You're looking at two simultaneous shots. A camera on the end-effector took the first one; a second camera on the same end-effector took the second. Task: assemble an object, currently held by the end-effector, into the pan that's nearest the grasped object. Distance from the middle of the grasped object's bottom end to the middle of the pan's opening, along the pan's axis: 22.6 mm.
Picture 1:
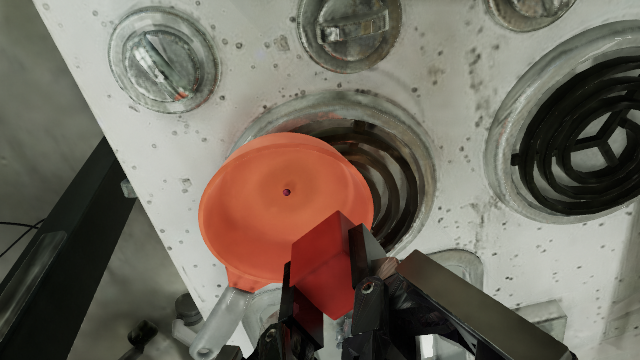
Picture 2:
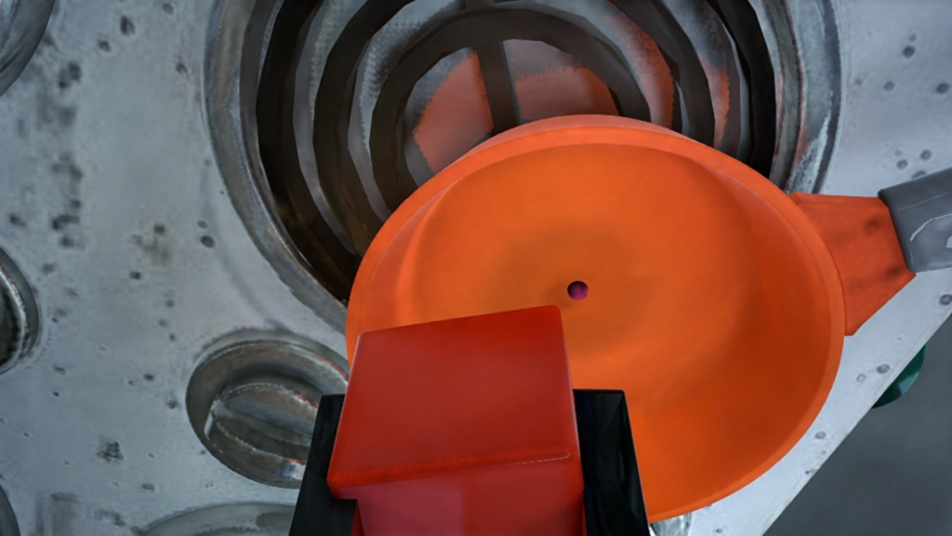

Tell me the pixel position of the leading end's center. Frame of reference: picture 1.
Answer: [334, 244]

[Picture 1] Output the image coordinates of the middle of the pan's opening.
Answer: [287, 220]

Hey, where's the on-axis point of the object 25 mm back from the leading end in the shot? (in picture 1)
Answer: [337, 282]

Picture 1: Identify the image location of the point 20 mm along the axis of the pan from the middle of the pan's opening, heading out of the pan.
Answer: [289, 246]

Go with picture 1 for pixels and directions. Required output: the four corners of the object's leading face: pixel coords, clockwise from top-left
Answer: [290, 243], [338, 208], [378, 244], [331, 276]

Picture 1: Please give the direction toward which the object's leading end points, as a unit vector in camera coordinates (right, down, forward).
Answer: [-0.02, -0.52, 0.85]

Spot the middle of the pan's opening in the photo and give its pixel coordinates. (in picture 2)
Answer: [588, 359]

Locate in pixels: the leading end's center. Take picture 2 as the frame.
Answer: [475, 388]

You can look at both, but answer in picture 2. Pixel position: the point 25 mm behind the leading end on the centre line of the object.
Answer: [472, 520]

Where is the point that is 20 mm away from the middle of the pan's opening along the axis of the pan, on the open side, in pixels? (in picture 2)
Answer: [592, 433]

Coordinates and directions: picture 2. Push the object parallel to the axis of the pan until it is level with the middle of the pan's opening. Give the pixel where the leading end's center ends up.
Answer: [485, 309]

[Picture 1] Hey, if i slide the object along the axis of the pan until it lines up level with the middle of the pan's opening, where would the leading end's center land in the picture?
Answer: [328, 215]

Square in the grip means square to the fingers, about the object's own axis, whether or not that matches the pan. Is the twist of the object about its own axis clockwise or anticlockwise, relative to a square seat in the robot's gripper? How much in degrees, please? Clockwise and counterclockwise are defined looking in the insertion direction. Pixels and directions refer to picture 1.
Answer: Anticlockwise, 8°

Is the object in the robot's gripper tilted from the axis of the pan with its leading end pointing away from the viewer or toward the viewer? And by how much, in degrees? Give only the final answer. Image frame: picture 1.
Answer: Away, 1°

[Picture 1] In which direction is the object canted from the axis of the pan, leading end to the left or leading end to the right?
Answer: Right

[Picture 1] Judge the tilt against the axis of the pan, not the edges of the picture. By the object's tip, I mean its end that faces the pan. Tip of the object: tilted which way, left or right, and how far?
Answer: 5° to the right

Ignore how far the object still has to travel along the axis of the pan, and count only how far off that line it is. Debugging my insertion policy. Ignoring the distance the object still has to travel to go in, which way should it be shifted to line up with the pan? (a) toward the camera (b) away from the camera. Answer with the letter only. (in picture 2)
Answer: b

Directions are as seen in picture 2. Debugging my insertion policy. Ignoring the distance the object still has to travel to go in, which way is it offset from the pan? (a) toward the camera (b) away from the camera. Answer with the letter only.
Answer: a
